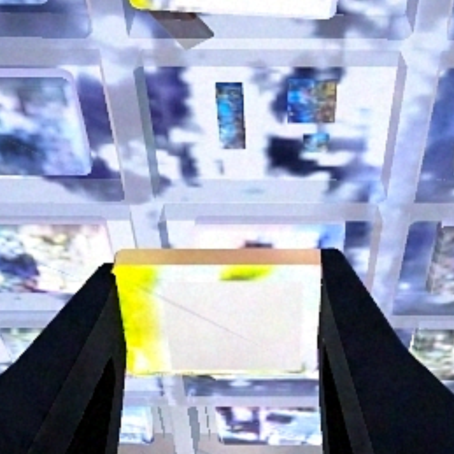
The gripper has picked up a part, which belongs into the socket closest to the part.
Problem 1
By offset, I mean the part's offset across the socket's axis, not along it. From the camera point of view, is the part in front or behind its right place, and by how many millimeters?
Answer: Behind, 3.9 mm

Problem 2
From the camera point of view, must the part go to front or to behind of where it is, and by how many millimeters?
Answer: To front, 3.9 mm

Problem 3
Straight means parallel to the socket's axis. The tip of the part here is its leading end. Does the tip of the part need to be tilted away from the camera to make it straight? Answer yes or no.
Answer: no

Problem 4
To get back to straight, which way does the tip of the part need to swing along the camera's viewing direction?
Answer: Toward the camera

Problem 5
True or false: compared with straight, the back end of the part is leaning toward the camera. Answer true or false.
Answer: true

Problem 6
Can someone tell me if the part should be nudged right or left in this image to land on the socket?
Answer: It should be nudged right.

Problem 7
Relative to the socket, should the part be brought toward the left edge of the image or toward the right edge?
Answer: It should be brought toward the right edge.

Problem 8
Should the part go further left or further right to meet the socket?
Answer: right
